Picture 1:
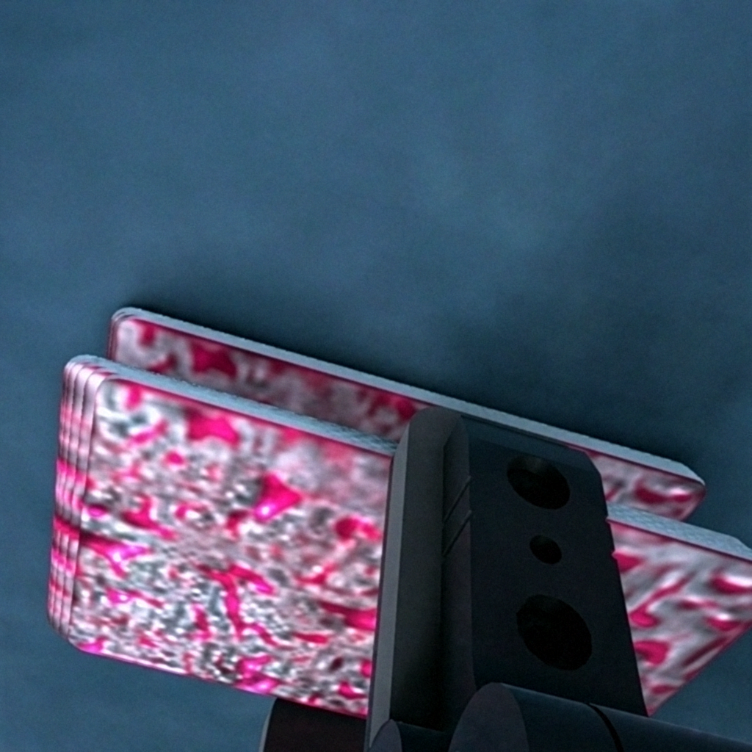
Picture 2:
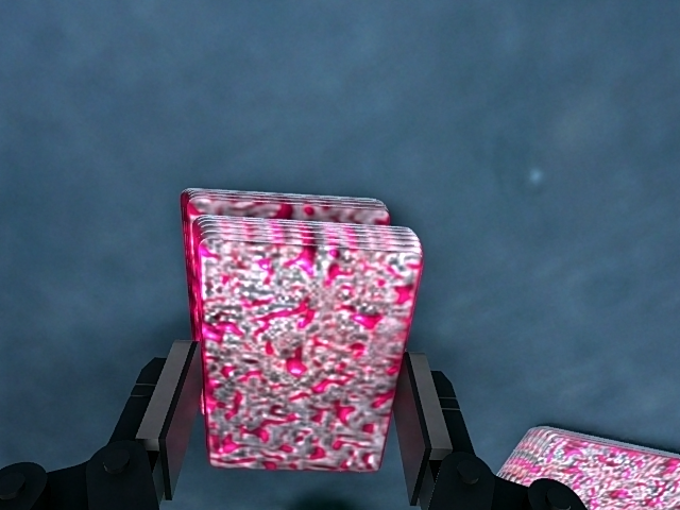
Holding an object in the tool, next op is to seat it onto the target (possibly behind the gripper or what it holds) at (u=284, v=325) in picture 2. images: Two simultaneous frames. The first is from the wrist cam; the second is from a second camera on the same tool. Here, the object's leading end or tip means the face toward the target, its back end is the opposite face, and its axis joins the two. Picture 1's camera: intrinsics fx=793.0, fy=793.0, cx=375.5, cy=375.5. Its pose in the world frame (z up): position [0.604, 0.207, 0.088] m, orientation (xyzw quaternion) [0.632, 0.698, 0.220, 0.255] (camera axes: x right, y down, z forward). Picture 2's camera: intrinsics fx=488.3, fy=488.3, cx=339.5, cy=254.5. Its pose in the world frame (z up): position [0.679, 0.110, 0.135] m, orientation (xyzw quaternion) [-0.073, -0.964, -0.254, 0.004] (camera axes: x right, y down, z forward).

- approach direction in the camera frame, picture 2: [-0.05, -0.49, 0.87]
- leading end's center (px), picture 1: (363,585)
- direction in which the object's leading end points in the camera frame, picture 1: [0.09, -0.63, 0.77]

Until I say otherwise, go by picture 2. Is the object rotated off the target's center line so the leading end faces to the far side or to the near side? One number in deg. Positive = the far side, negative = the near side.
0

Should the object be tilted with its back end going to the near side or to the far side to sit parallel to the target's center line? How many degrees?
0°
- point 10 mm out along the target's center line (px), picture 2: (282,344)
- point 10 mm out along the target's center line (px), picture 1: (363,582)
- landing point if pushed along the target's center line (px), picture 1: (372,509)
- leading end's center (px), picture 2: (299,352)
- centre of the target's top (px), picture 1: (369,531)
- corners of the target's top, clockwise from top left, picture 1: (113,310), (717,485), (544,682), (83,568)

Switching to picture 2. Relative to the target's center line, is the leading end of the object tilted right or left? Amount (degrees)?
0°

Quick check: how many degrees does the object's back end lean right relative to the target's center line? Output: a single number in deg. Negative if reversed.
0

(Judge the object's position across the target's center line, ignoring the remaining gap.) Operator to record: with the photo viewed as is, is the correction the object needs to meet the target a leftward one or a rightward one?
Leftward

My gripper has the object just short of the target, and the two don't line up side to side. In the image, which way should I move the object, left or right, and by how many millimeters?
Left, 5.3 mm

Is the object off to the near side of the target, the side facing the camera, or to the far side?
near

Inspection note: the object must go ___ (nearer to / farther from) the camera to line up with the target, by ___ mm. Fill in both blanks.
Farther from, 1.2 mm

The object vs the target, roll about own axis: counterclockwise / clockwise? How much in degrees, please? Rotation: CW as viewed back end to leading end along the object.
0°
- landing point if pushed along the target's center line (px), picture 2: (300,323)
